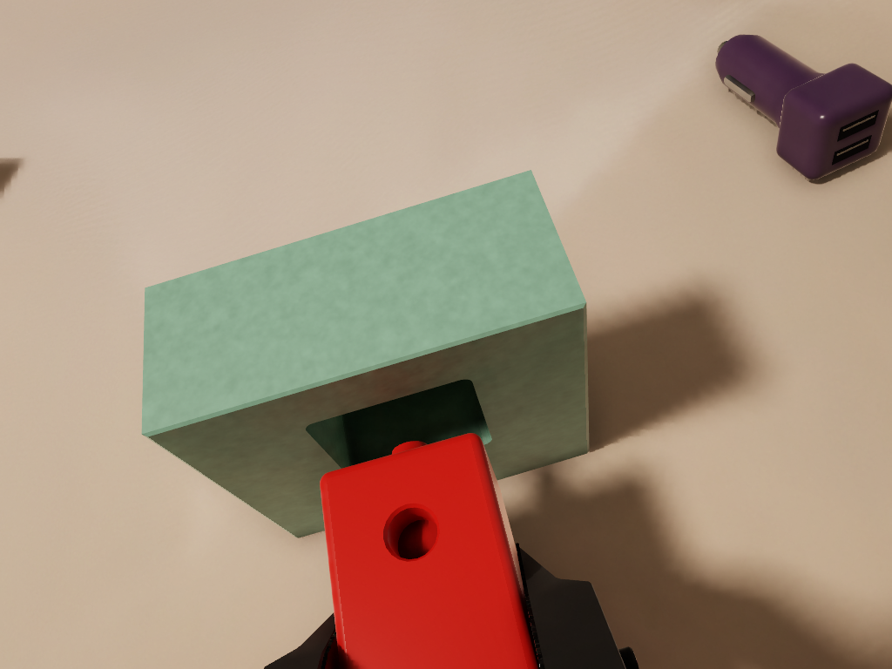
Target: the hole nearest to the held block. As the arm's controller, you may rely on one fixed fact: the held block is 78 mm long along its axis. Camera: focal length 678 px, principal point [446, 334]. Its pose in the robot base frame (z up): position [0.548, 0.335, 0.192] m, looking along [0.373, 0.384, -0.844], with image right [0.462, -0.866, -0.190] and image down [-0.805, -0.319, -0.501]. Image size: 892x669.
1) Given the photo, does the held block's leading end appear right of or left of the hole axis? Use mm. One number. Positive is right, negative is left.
0.1
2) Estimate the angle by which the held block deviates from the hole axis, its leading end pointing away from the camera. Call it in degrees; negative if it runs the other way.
1
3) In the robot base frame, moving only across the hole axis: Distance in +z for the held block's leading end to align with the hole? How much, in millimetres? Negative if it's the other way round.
2.4
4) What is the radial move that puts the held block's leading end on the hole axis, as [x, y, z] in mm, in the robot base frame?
[0.2, -0.2, 2.4]
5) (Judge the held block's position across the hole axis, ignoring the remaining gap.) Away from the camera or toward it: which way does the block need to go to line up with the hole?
toward
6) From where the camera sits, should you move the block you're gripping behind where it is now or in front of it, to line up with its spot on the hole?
In front
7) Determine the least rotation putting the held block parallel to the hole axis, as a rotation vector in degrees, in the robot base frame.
[1, -1, 1]
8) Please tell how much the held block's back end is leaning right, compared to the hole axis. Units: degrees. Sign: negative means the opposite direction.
-1
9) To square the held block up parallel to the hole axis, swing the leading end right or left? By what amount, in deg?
Left, 1°
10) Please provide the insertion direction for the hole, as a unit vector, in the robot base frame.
[0.75, 0.66, 0.00]
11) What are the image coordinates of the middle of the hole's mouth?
[406, 435]
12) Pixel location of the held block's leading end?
[409, 445]
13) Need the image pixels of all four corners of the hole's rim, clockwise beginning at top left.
[302, 426], [470, 376], [493, 442], [354, 482]
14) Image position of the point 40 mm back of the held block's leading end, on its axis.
[443, 624]
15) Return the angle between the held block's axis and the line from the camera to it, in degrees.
65°
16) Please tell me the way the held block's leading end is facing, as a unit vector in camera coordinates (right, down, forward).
[-0.20, -0.81, 0.55]
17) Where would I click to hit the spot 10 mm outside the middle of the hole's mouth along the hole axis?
[414, 475]
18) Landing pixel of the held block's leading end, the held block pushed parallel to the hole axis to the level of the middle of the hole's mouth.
[407, 439]
